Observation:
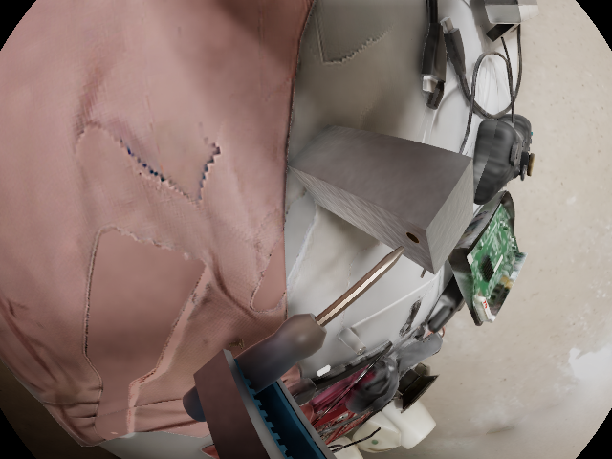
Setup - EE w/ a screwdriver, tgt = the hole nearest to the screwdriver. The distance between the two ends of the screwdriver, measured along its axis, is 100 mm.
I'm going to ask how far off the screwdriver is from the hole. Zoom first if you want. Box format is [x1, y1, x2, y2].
[350, 200, 460, 310]
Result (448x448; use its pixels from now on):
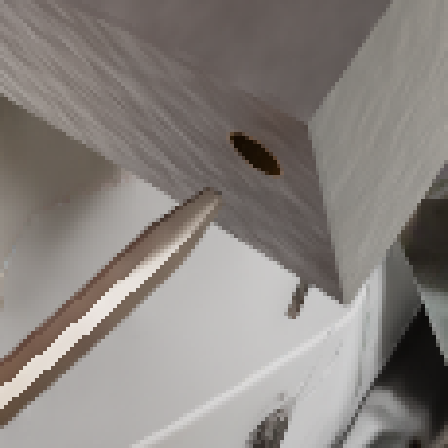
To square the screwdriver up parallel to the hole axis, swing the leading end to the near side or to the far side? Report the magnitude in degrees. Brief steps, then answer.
If it were straight, the screwdriver would be seen about 74° from end-on
It's seen about 75° from end-on
Its back end leans 75 - 74 = 1° to the far side, so its leading end points to the near side
So: 1° to the far side
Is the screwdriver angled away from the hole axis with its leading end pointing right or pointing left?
right
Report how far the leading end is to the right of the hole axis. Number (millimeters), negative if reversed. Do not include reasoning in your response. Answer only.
-0.4
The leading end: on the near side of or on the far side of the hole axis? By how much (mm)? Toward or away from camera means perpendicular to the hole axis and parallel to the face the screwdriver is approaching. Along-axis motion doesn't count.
8.1 mm to the far side
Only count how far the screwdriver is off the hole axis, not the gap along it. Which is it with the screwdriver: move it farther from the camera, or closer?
Move it closer to the camera, 8.1 mm.
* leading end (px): [220, 191]
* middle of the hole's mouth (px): [255, 154]
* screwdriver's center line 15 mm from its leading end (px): [81, 322]
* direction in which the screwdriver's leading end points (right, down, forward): [0.75, -0.66, 0.02]
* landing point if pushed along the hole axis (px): [230, 177]
